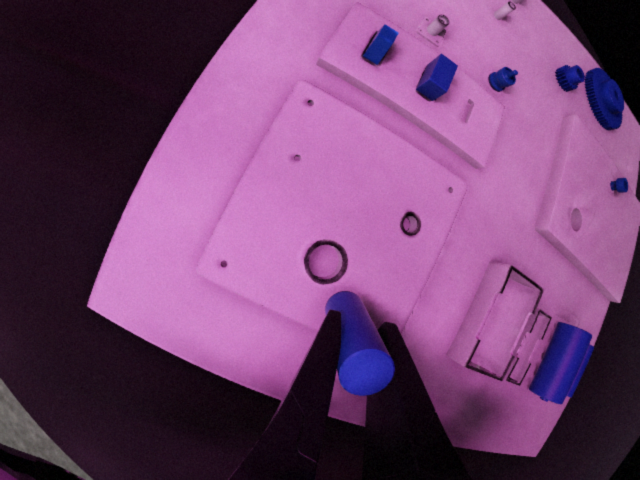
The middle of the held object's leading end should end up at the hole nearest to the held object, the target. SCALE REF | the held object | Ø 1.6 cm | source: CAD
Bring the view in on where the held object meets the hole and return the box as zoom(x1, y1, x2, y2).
zoom(210, 180, 430, 400)
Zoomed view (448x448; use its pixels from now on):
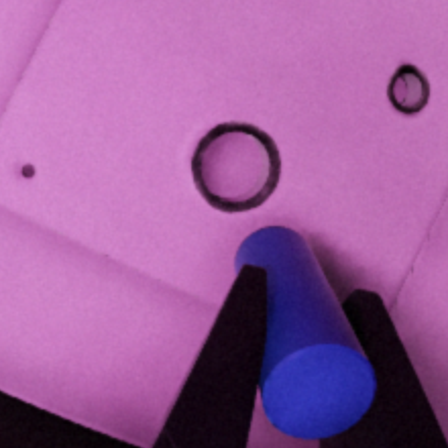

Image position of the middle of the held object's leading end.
[273, 262]

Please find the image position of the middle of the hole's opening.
[236, 167]

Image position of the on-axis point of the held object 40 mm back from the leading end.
[308, 361]

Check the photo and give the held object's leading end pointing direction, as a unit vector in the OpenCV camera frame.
[-0.06, -0.18, 0.98]

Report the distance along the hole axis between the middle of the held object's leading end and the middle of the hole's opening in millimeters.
Hard to tell from nearly end-on: probably 23 to 41 mm. A look from the side would settle it.

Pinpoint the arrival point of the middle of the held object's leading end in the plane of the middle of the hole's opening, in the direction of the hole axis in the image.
[240, 233]

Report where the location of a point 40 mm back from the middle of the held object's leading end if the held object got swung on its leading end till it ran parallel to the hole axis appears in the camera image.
[347, 326]

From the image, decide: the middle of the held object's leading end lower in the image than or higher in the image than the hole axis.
lower

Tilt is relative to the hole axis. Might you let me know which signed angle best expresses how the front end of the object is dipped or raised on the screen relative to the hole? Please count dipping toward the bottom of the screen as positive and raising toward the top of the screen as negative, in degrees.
-8°

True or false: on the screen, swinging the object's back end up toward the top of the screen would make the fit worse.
False

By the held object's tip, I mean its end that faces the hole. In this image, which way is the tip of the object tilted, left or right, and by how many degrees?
Right, 8 degrees

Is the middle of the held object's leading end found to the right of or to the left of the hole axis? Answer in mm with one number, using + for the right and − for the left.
+1

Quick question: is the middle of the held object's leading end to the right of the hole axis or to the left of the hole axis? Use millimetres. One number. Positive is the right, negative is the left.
+1
